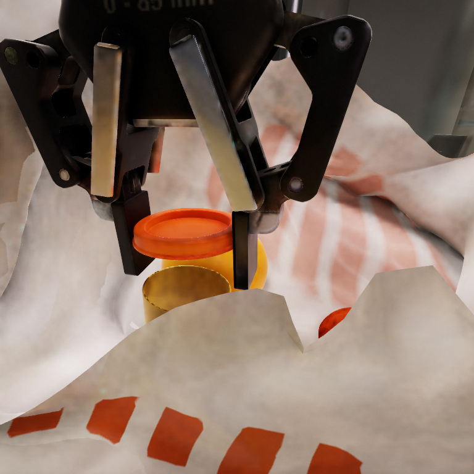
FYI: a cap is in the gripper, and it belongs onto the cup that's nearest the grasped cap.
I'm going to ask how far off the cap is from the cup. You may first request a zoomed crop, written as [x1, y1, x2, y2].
[100, 190, 290, 380]
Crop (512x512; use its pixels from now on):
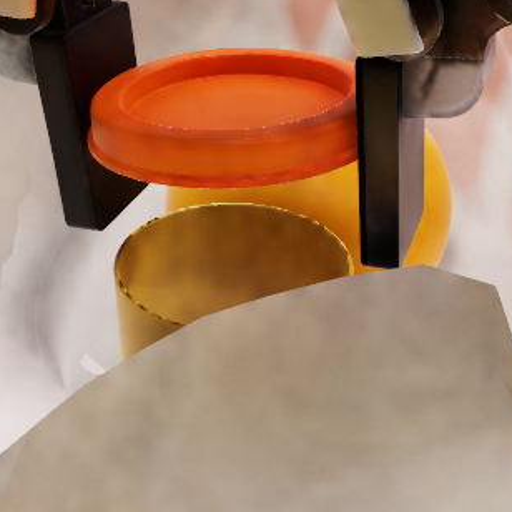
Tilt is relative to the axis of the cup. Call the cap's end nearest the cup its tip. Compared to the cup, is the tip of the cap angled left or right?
Right.
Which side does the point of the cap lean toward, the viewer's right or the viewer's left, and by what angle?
The viewer's right, 6°
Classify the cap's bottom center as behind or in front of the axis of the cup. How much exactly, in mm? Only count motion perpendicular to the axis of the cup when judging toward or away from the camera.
0.8 mm in front
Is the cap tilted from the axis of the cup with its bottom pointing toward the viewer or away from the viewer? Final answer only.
toward
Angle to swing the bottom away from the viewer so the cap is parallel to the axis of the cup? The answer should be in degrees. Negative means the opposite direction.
4
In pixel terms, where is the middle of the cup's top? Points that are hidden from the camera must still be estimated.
(236, 259)
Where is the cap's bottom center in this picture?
(240, 128)
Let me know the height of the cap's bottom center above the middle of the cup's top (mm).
28.1
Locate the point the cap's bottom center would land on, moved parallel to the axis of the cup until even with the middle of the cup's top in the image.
(238, 261)
